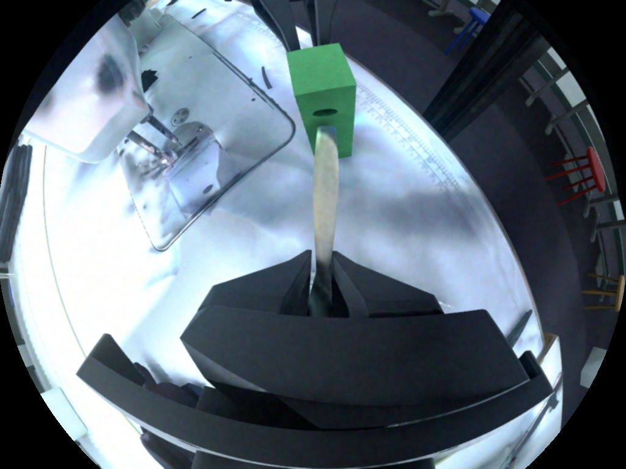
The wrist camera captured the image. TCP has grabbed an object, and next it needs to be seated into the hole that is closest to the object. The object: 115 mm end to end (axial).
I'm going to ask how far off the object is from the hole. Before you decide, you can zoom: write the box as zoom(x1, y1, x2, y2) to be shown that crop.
zoom(260, 70, 390, 200)
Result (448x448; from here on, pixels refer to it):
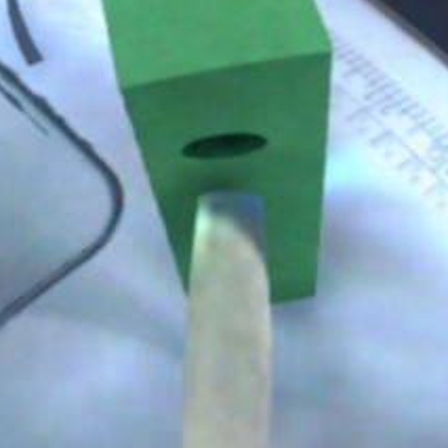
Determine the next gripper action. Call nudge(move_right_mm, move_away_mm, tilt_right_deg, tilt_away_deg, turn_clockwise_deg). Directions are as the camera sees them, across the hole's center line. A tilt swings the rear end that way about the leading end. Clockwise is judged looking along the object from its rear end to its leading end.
nudge(1.1, -7.3, 12, 1, 0)
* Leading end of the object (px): (230, 198)
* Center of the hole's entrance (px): (224, 146)
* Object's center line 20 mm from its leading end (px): (228, 308)
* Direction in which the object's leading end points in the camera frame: [0.03, -1.00, 0.07]
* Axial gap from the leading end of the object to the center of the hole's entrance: 5.3 mm
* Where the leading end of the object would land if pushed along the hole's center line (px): (223, 172)
